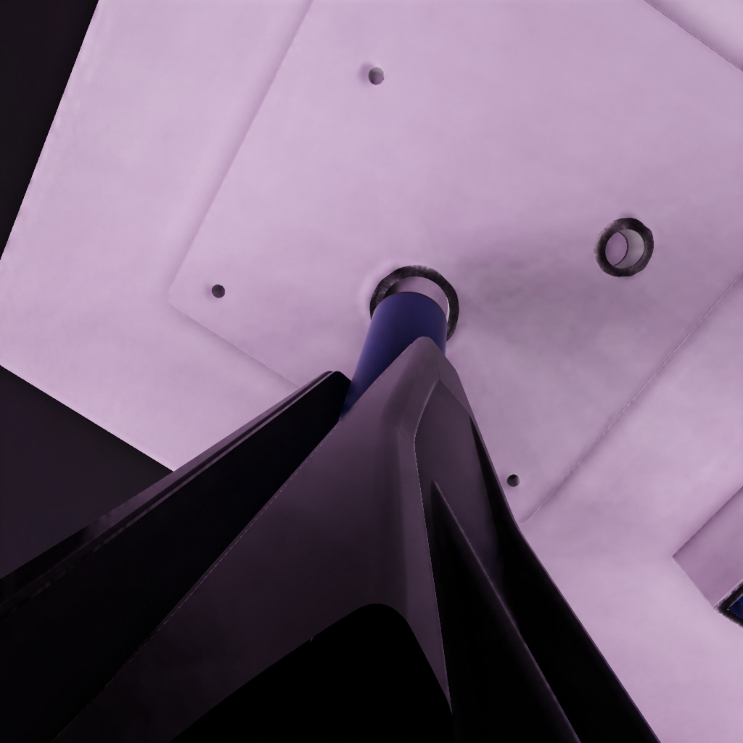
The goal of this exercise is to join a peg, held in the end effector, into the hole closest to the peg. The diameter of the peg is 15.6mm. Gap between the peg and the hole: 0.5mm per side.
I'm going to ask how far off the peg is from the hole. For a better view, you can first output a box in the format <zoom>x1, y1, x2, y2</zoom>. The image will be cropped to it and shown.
<zoom>330, 220, 480, 370</zoom>
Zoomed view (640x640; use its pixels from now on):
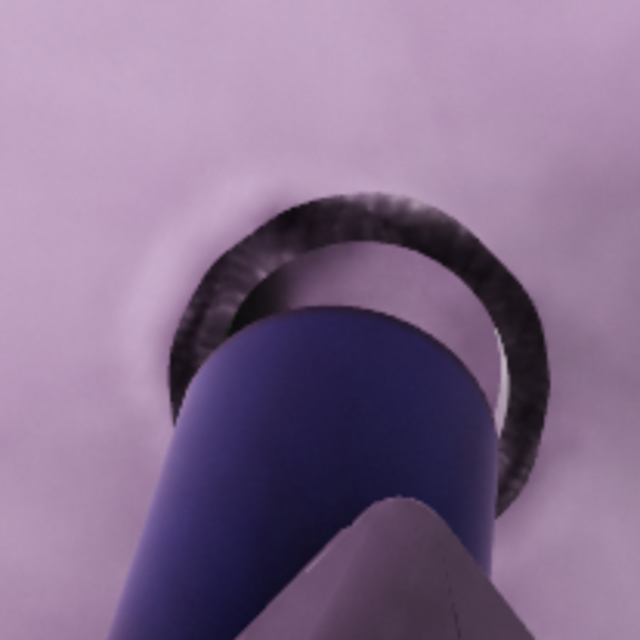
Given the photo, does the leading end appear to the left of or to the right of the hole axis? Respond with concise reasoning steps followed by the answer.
Leading end at [336, 446], hole at [359, 391]
Gap along the axis ≈ 18.0 mm
Pushed straight in, it lands at [344, 395]
Its miss has a component of 15.5 px to the left
Scale that way ≈ 17.59 px/mm
Offset = 15.5 / 17.59 = 0.9 mm
Answer: Left
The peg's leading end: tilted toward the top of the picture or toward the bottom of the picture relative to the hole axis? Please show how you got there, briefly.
Leading end at [336, 446]
10 mm back along its center line: [315, 558]
If it were straight, that would be at [331, 483]
The difference has a component of 78.8 px toward the bottom of the picture
At about 22.2 px/mm, that's 78.8 / 22.2 = 3.5 mm
Its back end leans asin(3.5 / 10) = 20° that way, so its leading end points toward the top of the picture
Answer: Up
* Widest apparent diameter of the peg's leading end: 321 px
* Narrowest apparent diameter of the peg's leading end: 277 px
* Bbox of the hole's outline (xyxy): [212, 242, 509, 537]
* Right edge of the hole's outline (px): [509, 393]
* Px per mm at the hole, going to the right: 17.6
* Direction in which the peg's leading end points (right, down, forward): [0.16, -0.58, 0.80]
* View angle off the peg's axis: 30°
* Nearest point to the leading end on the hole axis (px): [355, 441]
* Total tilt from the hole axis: 21°
